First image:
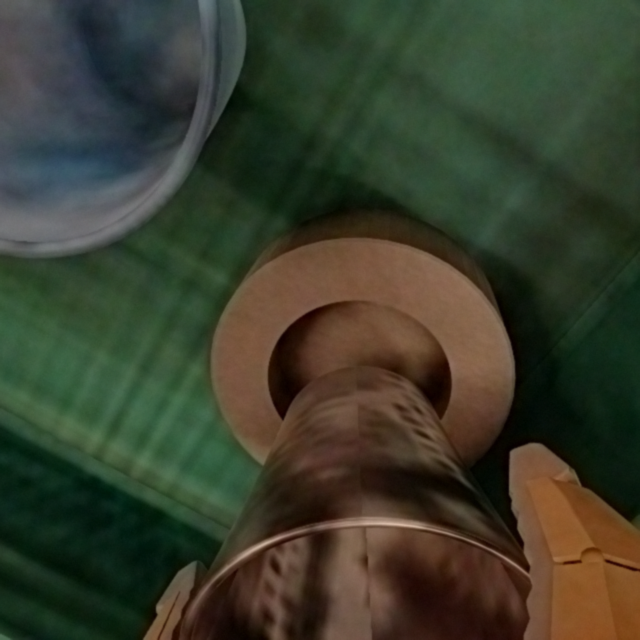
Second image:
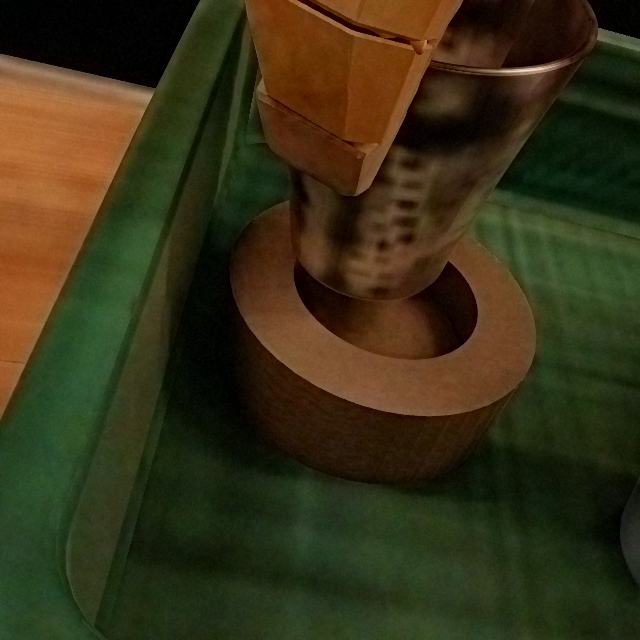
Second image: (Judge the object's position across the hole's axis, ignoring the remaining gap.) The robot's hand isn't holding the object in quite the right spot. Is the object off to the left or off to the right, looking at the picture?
It's off to the left.
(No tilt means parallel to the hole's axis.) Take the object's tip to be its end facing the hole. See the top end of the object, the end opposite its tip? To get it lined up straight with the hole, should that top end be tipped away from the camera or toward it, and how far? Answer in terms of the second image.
Away from the camera, 4 degrees.
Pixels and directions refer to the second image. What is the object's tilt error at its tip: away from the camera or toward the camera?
The tip is off by 4° away from the camera.
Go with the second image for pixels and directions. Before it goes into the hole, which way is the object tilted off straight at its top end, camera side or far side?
Camera side
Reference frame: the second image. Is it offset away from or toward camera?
Away
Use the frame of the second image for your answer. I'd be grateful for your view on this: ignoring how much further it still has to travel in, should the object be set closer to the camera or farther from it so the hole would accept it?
closer
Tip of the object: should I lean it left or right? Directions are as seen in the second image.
Left.
